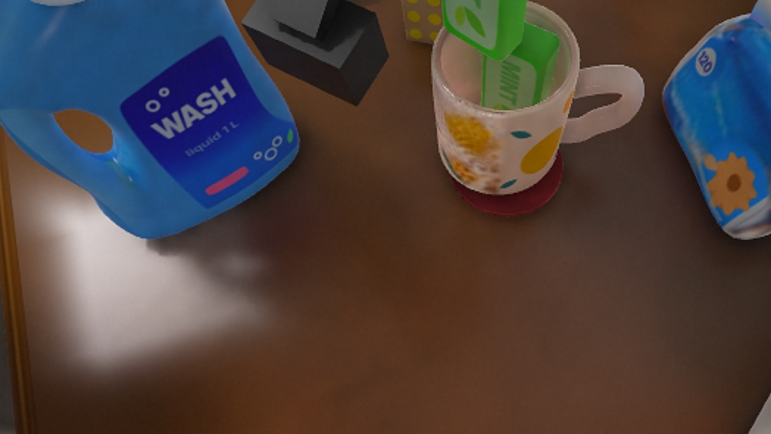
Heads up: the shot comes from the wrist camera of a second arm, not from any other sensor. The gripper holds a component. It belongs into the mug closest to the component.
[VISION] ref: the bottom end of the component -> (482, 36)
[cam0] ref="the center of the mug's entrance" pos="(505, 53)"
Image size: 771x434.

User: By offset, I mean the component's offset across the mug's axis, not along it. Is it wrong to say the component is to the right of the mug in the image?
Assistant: Yes
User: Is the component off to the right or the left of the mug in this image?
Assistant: The left
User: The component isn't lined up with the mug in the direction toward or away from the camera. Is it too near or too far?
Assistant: Too far
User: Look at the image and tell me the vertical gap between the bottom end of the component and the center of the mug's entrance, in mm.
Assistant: 5.4 mm
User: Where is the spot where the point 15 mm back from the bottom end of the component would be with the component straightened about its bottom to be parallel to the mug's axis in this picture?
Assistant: (482, 16)
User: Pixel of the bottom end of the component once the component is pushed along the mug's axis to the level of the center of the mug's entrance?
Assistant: (482, 43)
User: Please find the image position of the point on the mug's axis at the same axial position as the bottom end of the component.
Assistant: (506, 46)
